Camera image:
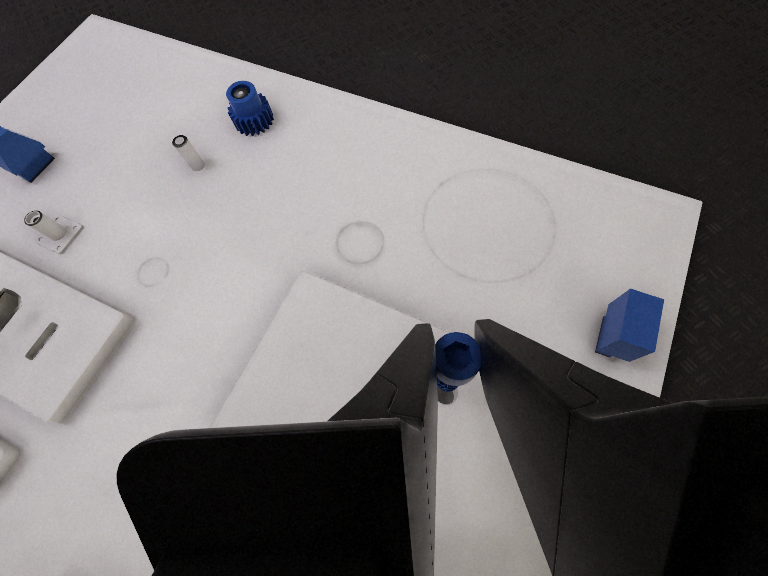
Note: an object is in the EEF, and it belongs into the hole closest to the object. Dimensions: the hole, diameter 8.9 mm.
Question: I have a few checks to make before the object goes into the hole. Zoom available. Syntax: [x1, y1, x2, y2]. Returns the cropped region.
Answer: [400, 350, 500, 450]
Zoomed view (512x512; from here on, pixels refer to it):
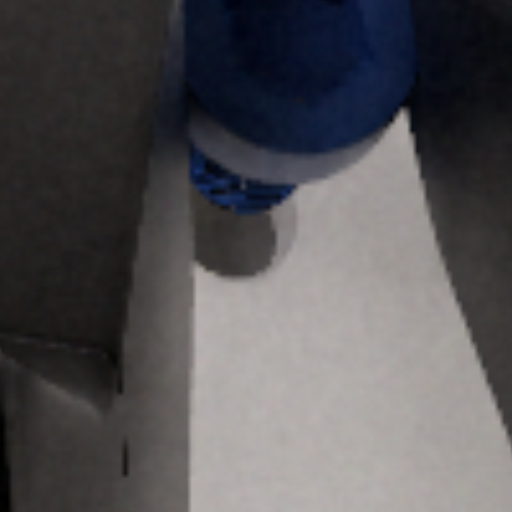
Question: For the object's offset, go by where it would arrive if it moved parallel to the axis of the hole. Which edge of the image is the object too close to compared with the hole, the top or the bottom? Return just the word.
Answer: top
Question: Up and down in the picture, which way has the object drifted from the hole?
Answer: Up
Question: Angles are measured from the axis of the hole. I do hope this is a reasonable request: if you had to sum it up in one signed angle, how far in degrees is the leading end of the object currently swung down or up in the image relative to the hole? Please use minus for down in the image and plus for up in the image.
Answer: -3°
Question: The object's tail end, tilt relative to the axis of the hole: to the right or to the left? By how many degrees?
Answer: Right, 1°
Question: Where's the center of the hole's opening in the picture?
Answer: (234, 214)
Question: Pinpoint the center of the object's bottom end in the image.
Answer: (242, 146)
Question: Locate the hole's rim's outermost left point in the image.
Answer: (172, 215)
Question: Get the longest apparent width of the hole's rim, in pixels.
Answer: 128 px
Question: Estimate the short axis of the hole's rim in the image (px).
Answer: 120 px
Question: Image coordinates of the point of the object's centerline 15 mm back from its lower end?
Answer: (268, 88)
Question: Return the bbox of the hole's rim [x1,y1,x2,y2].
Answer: [172, 152, 296, 278]
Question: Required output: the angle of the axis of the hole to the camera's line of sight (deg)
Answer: 9°
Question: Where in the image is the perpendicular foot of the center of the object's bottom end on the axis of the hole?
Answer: (268, 162)
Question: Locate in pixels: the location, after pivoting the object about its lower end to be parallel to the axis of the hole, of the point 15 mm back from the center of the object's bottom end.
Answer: (266, 103)
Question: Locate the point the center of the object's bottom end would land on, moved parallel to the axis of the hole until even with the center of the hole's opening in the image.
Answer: (212, 201)
